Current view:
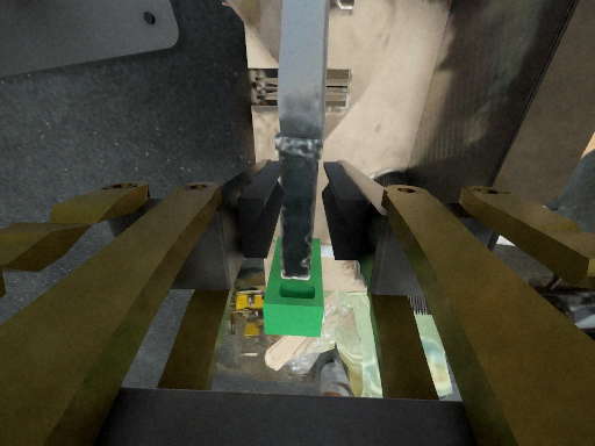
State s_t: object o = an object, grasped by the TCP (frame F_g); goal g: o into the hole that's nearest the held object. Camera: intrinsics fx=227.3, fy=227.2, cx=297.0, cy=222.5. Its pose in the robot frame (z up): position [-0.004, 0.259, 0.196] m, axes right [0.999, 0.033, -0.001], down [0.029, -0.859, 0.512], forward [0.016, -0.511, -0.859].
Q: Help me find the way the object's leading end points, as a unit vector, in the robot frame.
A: [0.01, -1.00, -0.03]
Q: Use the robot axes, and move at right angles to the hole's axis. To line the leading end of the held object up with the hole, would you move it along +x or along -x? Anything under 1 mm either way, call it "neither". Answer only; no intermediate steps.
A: +x
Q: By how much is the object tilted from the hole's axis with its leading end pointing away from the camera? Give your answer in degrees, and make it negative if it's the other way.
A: +1.5
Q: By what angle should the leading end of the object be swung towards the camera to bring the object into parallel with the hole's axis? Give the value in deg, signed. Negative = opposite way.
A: +1.5
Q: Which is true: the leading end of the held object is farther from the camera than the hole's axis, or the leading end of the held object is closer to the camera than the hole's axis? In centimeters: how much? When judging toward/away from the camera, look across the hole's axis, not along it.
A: 0.3 cm farther
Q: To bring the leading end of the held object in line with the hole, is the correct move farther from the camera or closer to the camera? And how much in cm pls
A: 0.3 cm closer
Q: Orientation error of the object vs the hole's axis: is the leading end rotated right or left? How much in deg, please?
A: 0.6° right
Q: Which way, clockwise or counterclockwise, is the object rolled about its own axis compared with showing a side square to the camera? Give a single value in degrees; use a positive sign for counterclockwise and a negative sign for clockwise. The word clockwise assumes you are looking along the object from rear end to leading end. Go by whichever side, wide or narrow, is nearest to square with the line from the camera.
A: -4.1
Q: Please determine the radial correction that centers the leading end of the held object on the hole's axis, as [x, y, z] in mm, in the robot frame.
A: [1.7, 0.0, 3.4]
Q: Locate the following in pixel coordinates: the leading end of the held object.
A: (295, 277)
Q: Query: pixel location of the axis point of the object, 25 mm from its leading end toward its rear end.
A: (296, 251)
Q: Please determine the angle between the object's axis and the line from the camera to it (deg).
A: 44.3
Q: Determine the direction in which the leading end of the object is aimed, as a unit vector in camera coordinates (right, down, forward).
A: [-0.02, 0.85, 0.53]
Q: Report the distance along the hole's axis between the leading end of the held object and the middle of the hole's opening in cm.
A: 1.1 cm
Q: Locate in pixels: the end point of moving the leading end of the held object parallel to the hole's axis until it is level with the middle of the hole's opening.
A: (295, 287)
